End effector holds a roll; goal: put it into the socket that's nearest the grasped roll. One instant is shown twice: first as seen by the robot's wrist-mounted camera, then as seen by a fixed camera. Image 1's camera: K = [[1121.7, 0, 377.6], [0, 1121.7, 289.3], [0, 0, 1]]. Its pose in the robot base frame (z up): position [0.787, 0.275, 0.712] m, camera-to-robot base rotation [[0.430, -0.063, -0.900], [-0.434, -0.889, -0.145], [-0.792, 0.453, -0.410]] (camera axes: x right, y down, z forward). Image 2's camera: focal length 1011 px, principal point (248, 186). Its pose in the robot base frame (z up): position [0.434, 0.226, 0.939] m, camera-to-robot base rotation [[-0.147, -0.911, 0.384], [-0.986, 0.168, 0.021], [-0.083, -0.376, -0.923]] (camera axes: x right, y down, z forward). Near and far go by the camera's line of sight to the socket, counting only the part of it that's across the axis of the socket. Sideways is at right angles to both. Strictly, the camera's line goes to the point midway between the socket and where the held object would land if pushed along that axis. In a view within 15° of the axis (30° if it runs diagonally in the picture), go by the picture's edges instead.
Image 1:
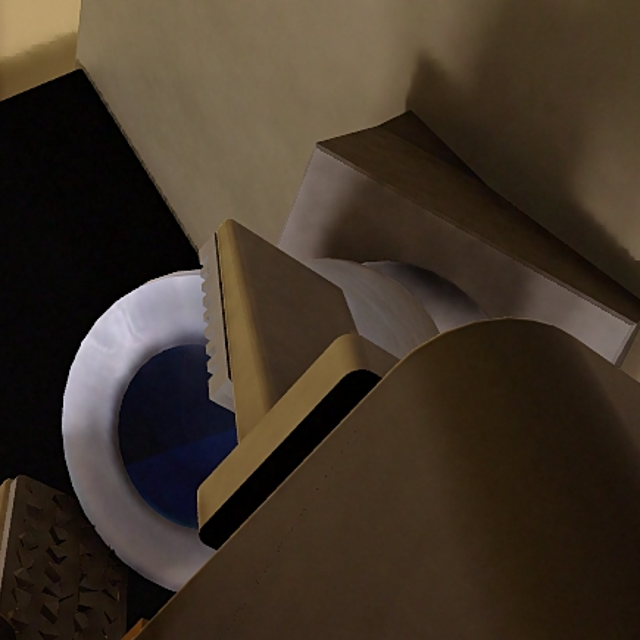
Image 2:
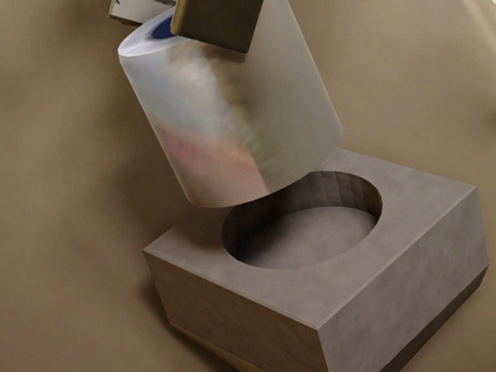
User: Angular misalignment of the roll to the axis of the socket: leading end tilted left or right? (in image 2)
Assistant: Right
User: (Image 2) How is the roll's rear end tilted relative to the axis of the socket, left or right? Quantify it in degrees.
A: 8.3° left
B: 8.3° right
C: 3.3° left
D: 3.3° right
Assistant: A
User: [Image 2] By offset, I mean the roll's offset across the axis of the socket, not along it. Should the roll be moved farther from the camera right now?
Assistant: Yes
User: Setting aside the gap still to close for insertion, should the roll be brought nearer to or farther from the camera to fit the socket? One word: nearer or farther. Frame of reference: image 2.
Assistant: farther
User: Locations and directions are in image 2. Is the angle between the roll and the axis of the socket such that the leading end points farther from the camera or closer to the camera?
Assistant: Closer
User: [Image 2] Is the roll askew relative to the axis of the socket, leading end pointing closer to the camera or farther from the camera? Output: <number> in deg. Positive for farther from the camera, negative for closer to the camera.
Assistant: -8.1
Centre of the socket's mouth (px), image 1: (396, 381)
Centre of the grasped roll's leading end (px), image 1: (328, 391)
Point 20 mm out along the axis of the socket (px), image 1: (357, 410)
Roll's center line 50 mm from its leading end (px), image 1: (207, 433)
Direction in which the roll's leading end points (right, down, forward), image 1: [0.37, -0.06, 0.93]
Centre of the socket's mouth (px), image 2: (300, 216)
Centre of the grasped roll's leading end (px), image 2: (263, 160)
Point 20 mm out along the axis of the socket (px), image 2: (287, 168)
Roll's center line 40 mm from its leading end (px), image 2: (213, 53)
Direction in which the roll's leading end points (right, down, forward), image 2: [0.40, 0.84, 0.38]
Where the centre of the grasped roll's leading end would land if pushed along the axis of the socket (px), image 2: (281, 223)
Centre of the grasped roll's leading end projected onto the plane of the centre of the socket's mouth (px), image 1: (380, 355)
